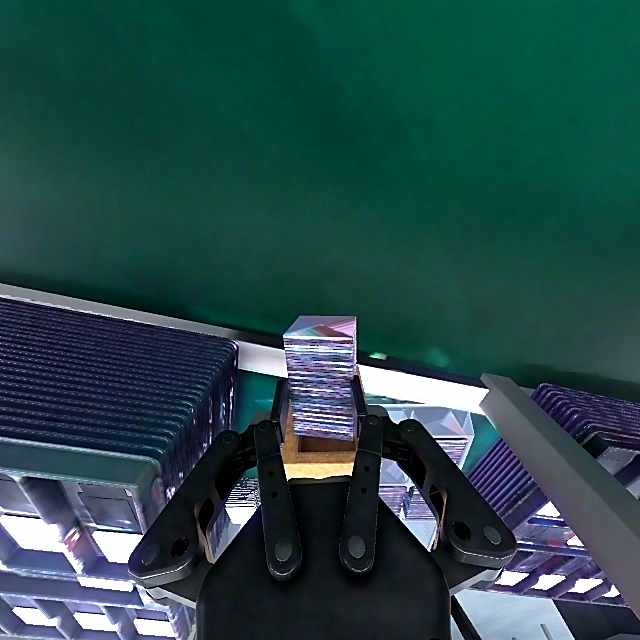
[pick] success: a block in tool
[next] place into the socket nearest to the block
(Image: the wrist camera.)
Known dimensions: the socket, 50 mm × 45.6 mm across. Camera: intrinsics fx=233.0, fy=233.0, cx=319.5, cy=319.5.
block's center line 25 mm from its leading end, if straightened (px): (326, 396)
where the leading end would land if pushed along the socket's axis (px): (327, 423)
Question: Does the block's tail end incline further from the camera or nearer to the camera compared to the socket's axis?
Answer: further
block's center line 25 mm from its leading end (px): (326, 394)
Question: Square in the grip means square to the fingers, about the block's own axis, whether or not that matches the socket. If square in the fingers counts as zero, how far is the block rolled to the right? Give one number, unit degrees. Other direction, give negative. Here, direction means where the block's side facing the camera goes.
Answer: -11.9
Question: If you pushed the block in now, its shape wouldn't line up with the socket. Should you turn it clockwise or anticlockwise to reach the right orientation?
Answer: Turn it anticlockwise.
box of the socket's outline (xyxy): [297, 406, 359, 452]
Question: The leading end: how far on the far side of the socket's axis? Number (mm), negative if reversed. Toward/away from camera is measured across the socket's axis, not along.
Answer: 4.6
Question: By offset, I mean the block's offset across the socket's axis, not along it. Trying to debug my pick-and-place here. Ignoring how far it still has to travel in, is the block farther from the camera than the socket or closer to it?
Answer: Farther
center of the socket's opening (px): (327, 427)
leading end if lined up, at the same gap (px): (327, 421)
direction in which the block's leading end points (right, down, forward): [0.05, 0.94, 0.33]
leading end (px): (327, 417)
